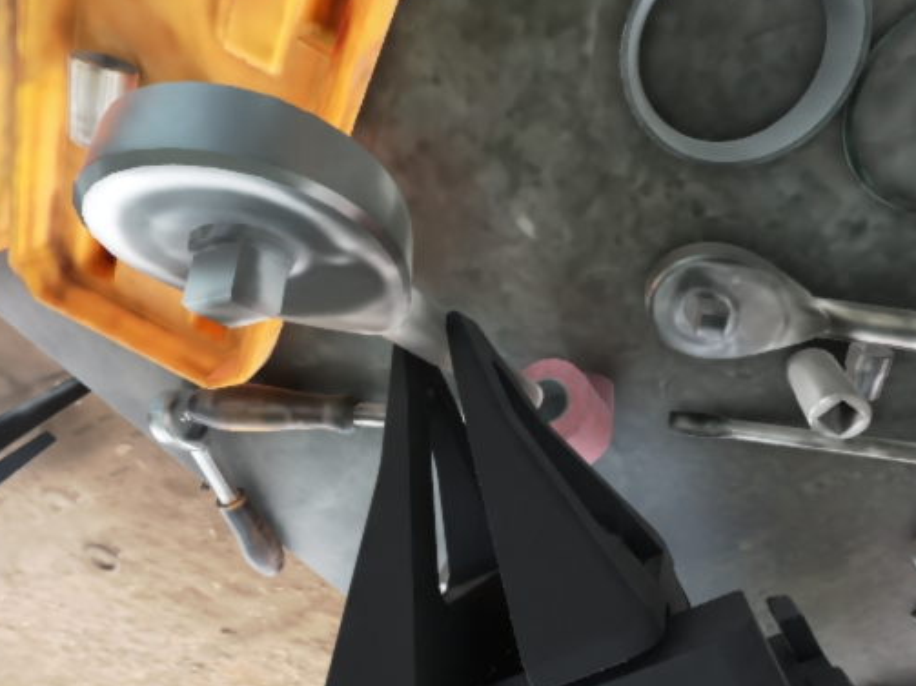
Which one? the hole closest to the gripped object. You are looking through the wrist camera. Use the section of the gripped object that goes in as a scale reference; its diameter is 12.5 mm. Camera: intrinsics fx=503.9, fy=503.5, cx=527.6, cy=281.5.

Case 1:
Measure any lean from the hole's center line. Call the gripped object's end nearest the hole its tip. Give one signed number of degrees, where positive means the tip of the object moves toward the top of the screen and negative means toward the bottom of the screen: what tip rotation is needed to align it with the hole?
-7
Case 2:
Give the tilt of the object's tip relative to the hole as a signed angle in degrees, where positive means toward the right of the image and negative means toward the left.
-2°
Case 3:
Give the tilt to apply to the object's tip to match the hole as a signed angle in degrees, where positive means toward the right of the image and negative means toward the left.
+2°
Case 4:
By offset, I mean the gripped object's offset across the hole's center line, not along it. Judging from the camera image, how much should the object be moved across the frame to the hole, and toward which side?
2 mm toward the right
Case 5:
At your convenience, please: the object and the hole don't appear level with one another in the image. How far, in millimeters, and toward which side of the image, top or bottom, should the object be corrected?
Toward the top, 3 mm
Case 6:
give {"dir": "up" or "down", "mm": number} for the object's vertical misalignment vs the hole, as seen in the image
{"dir": "down", "mm": 3}
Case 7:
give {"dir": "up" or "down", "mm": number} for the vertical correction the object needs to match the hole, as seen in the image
{"dir": "up", "mm": 3}
